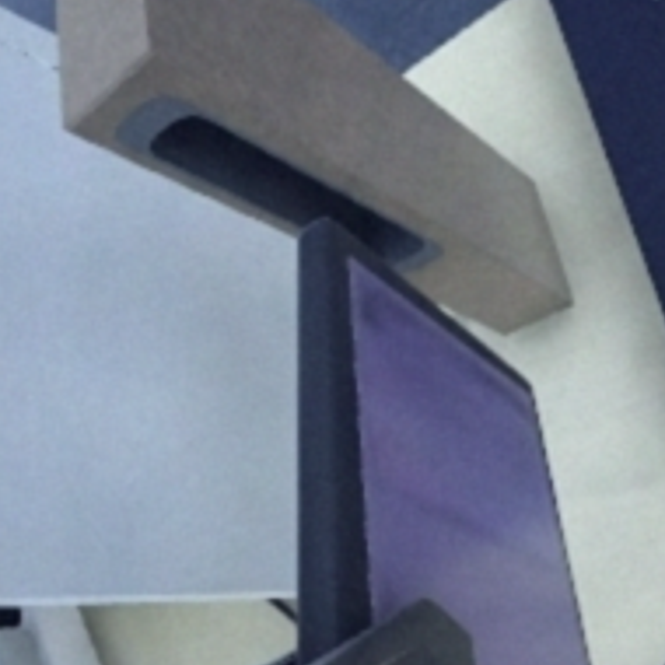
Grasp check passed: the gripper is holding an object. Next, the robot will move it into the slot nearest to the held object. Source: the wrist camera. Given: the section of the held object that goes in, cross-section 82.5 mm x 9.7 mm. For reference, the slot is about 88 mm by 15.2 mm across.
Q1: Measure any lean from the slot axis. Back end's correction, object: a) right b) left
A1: a
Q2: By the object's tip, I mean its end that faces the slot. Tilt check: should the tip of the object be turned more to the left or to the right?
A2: left
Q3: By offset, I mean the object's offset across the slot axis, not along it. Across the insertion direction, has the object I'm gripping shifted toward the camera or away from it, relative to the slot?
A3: It has shifted away from the camera.
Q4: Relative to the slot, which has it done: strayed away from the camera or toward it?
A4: away
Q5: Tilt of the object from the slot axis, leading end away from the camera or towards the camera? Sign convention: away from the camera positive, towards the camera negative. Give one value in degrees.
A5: 15
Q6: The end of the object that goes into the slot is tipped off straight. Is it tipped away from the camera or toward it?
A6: away
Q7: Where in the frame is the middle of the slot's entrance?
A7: x=306, y=203
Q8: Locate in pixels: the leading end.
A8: x=426, y=311
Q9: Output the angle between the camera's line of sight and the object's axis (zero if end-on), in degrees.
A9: 51°
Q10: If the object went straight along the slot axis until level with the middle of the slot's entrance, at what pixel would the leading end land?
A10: x=399, y=201
